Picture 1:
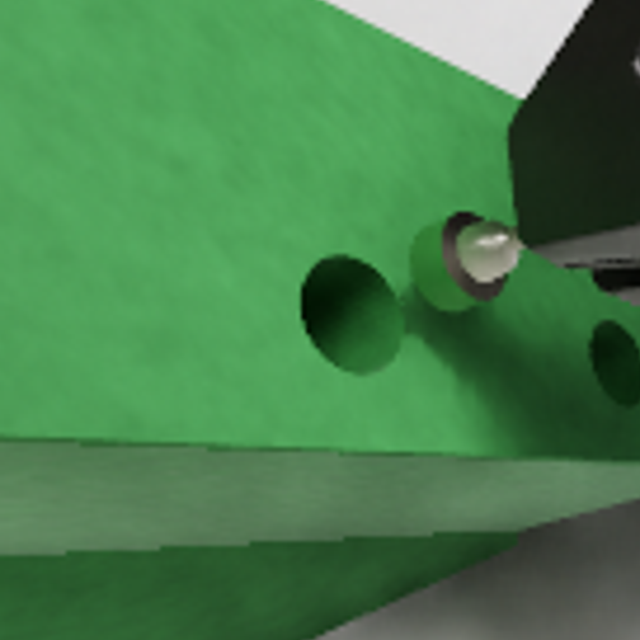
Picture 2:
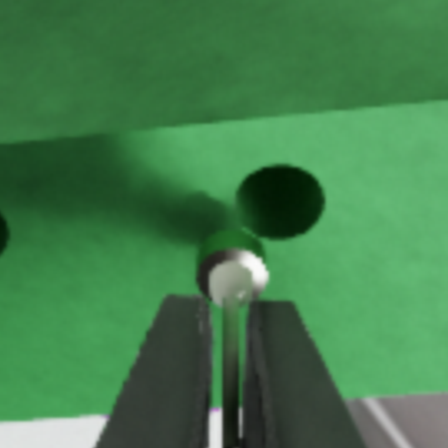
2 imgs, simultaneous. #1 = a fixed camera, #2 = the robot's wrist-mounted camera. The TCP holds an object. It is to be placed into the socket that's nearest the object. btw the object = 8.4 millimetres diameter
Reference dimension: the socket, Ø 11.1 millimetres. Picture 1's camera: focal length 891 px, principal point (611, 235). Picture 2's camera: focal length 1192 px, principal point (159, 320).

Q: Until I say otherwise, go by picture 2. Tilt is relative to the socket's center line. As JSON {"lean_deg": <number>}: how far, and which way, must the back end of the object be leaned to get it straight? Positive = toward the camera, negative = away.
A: {"lean_deg": -3}

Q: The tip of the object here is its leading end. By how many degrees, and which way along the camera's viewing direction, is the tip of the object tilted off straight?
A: 3° away from the camera

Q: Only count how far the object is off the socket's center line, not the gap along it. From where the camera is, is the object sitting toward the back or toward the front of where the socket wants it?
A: back

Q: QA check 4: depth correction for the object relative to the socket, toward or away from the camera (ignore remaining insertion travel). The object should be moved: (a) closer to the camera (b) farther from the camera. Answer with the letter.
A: a

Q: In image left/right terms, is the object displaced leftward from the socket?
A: Yes

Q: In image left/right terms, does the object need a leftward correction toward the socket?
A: No
